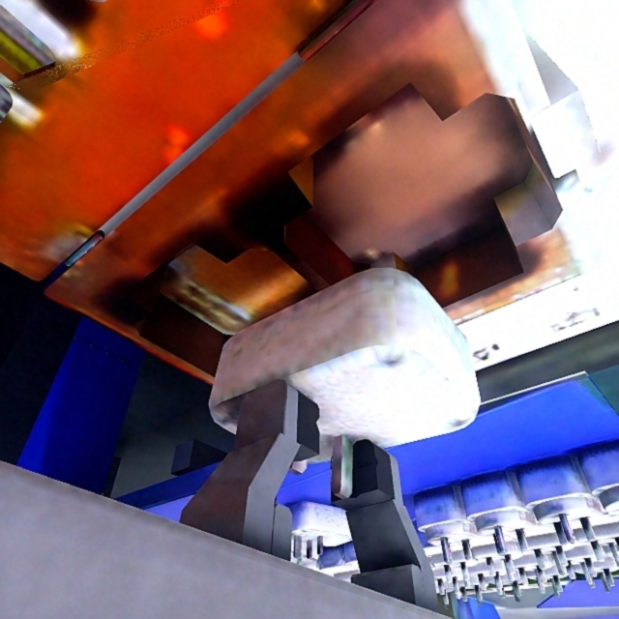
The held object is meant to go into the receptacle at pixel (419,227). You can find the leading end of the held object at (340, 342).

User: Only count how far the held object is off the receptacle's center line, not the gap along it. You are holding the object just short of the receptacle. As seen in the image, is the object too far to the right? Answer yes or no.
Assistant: No
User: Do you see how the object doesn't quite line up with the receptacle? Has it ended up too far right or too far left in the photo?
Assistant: It's ended up too far left.
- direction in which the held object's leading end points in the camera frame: [0.08, -0.75, 0.65]
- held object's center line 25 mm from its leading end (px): (337, 405)
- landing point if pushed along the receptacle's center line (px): (337, 280)
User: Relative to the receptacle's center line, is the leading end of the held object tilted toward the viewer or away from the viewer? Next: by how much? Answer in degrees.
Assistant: 1.2° away
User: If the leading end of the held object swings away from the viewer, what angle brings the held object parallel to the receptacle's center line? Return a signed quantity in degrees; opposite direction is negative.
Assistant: -1.2
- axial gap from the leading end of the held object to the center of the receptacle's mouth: 31.4 mm
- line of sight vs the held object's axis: 53.2°
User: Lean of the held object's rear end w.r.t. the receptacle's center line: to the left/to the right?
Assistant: left
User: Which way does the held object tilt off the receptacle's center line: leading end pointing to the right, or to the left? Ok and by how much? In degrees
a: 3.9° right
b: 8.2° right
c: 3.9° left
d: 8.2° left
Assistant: a
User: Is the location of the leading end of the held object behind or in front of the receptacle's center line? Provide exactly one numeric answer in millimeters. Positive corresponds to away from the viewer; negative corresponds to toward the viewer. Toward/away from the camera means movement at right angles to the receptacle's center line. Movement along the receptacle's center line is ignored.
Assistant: 20.1
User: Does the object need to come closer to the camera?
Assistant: Yes.
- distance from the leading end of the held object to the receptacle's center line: 38.8 mm
